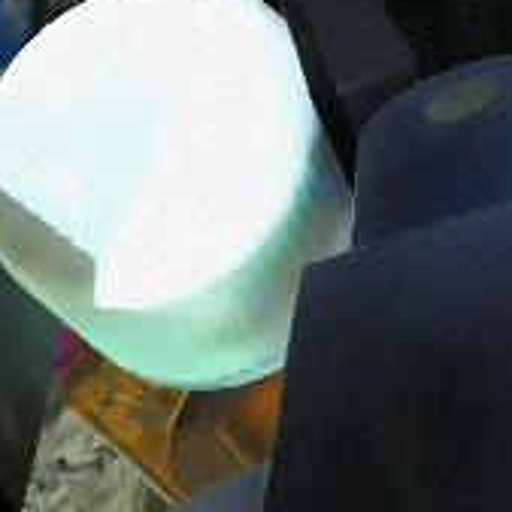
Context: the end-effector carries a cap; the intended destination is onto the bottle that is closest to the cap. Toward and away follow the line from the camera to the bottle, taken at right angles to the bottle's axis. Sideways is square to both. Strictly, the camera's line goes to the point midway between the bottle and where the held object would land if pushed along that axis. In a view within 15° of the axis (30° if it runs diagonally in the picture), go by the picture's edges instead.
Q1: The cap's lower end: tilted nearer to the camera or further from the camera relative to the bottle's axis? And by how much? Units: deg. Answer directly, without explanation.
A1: Further, 18°
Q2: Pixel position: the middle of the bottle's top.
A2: (174, 330)
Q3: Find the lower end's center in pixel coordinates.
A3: (215, 232)
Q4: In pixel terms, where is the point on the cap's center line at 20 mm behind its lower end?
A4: (159, 149)
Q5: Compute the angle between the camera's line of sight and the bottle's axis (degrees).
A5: 41°
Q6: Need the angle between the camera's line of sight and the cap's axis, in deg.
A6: 25°
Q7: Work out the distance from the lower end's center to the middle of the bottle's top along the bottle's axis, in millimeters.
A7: 9 mm
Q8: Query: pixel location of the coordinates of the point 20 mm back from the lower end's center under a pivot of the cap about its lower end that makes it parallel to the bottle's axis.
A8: (127, 105)
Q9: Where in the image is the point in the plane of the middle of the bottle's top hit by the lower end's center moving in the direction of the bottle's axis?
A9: (250, 282)
